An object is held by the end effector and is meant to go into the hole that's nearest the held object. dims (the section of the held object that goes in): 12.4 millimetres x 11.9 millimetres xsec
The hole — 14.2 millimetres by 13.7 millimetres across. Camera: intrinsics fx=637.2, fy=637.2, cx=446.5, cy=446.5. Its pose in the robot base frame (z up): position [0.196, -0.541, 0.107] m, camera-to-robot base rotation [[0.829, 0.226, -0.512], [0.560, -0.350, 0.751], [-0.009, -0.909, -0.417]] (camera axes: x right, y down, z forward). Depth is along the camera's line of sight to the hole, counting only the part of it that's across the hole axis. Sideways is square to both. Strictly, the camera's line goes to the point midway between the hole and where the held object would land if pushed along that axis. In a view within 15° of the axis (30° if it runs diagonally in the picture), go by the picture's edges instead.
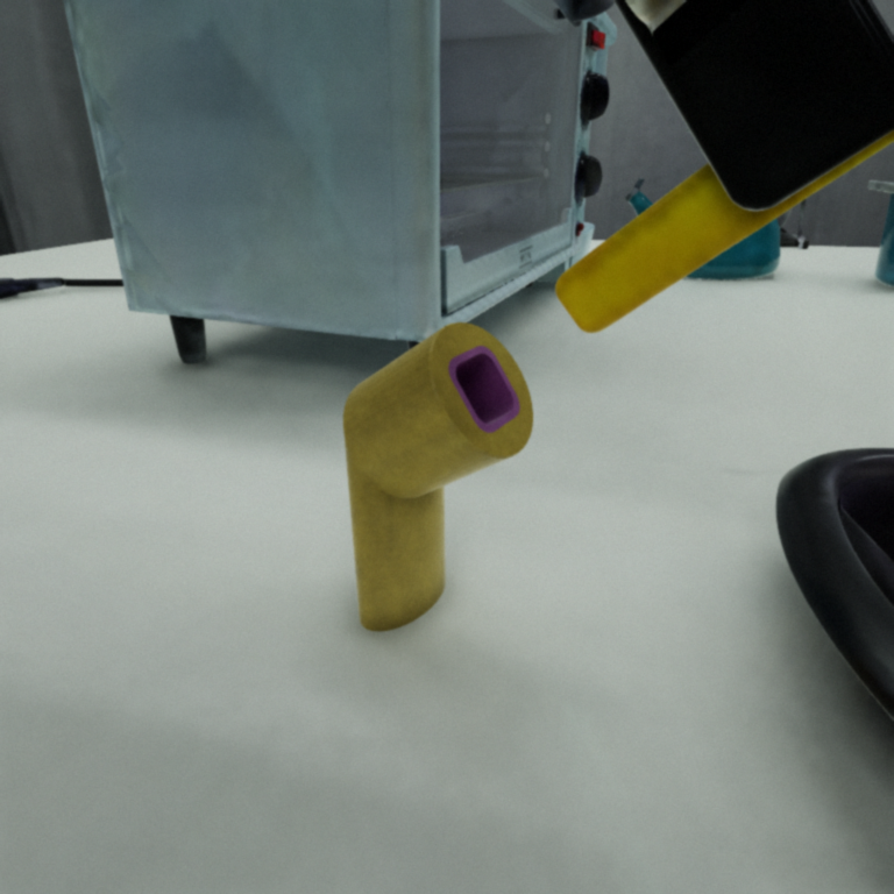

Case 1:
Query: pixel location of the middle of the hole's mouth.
(485, 387)

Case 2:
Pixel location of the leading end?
(574, 306)

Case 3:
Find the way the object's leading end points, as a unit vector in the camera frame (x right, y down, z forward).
[-0.65, 0.40, 0.65]

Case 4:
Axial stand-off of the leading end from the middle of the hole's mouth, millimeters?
25.7 mm

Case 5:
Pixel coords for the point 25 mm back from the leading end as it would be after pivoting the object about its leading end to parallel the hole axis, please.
(708, 227)

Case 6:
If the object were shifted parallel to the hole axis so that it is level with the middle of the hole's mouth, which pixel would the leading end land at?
(472, 366)

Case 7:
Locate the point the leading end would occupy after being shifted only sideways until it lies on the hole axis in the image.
(589, 331)

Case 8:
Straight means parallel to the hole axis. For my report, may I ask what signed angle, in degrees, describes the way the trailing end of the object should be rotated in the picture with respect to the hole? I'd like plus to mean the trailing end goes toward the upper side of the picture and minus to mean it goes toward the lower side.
-4°

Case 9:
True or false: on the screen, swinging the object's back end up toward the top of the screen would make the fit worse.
True

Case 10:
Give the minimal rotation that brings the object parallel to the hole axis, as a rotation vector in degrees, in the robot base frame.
[0, 4, -1]

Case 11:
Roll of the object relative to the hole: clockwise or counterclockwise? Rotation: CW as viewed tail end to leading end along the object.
Counterclockwise

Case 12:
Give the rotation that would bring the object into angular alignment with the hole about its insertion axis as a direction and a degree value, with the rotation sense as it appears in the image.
clockwise 7 deg

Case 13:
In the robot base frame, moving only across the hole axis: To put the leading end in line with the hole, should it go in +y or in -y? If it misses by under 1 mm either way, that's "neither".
neither

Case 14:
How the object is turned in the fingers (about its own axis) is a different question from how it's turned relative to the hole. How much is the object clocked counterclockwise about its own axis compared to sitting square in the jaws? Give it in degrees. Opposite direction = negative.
9

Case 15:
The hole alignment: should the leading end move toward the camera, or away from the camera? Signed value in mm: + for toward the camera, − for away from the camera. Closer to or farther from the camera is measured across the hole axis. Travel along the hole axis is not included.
-0.4

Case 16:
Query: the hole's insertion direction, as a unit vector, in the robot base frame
[-0.82, 0.00, -0.57]

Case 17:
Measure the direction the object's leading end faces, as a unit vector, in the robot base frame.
[-0.78, -0.01, -0.63]
